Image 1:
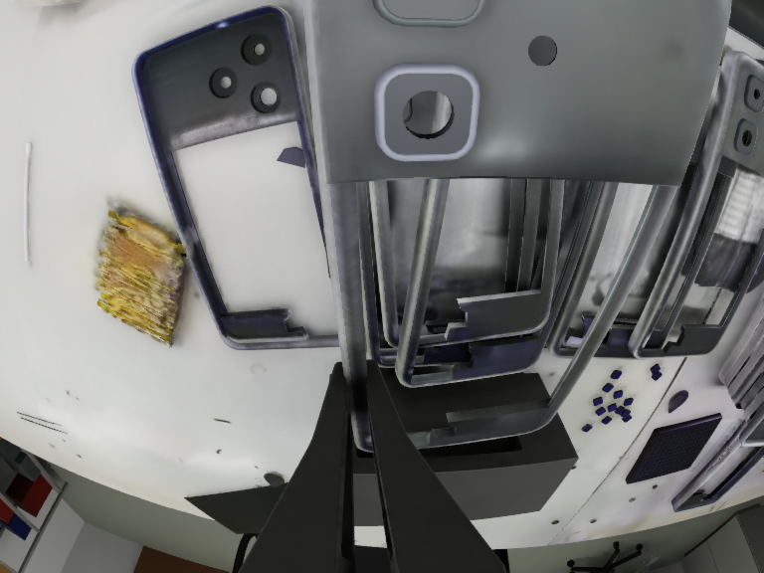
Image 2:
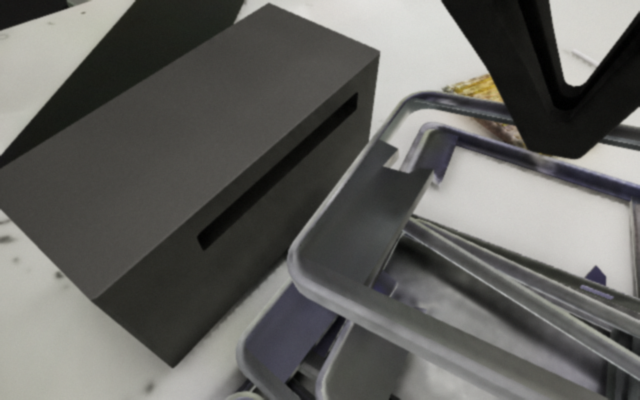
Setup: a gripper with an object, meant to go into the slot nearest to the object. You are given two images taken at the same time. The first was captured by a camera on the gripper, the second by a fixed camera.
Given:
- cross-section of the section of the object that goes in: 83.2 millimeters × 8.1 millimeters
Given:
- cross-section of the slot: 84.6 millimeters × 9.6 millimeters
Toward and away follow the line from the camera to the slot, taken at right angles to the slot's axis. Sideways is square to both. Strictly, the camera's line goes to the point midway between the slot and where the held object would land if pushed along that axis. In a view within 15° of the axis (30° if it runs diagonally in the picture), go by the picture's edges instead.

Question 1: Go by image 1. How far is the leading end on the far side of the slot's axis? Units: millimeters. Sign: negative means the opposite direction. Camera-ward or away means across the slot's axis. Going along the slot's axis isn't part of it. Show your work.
Image 1: leading end at (453, 437), slot at (442, 448)
Image 2: leading end at (353, 171), slot at (289, 162)
Let g be the gap along the axis, d the offset away from image 1's camera, and s the offset to the right in image 1
s ≈ 3.4 mm
In image 1 it looks 6.0 mm out along the axis: 0.61 g + 0.79 d - 0.01 s = 6.0
In image 2 it looks 18.3 mm out along the axis: 0.88 g + 0.26 d - 0.39 s = 18.3
Solving: g = 26.0 mm, d = -12.4 mm
Answer: -12.4
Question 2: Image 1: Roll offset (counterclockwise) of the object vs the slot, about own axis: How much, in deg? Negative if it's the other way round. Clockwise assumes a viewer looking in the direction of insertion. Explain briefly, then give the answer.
Across its leading end, its midline runs from (367, 445) to (532, 425)
Matched to the slot, that would run from (367, 442) to (533, 427)
So it's rolled about 2° counterclockwise
Answer: 2
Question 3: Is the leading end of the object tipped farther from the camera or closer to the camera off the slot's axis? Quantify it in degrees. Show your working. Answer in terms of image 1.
If it were straight, the object would be seen about 39° from end-on
It's seen about 26° from end-on
Its rear end leans 39 - 26 = 13° closer to the camera, so its leading end points farther from the camera
Answer: farther, 13°
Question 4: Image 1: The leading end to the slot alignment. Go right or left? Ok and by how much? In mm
left, 3.4 mm
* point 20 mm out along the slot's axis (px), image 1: (450, 423)
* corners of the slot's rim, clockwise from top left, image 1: (356, 441), (518, 435), (523, 450), (356, 457)
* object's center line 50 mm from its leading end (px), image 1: (475, 372)
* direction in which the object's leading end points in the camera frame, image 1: [0.01, 0.72, 0.69]
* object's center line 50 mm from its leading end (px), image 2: (524, 224)
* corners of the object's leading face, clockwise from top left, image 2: (404, 92), (405, 111), (288, 270), (281, 254)
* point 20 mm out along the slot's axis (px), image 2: (333, 190)
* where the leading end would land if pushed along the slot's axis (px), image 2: (290, 134)
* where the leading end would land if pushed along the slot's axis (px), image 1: (442, 469)
